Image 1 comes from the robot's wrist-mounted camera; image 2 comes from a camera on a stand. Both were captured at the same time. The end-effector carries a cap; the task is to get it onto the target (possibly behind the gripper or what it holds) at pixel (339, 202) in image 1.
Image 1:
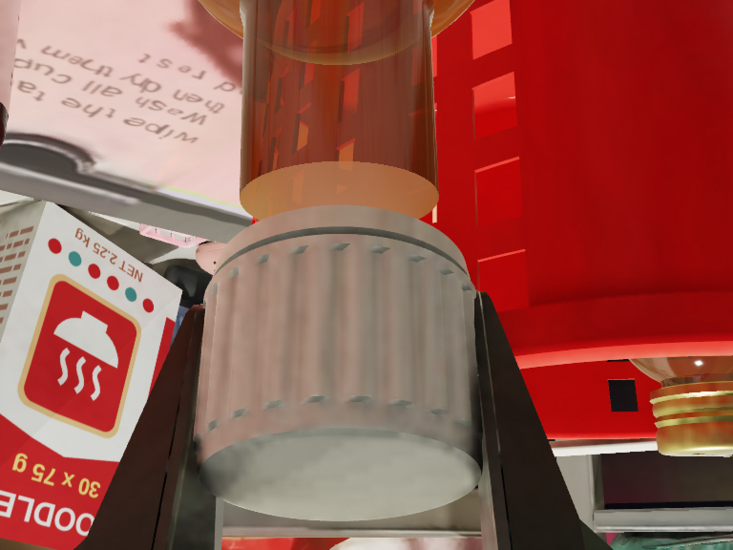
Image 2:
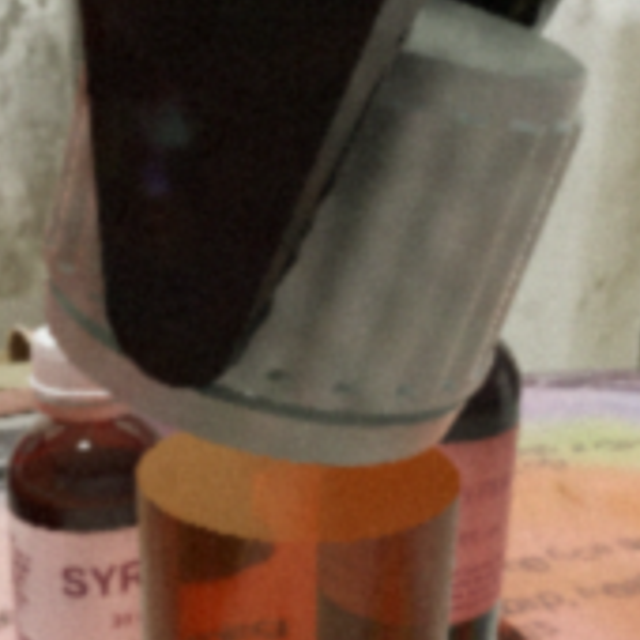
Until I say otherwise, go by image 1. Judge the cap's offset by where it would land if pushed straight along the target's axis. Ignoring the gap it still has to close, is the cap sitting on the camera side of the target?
No

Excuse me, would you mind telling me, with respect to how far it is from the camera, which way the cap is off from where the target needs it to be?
Too far from the camera

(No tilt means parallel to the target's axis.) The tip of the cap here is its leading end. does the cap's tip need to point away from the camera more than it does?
no

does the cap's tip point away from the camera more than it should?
yes

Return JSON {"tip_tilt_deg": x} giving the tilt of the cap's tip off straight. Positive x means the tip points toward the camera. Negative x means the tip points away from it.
{"tip_tilt_deg": -17}
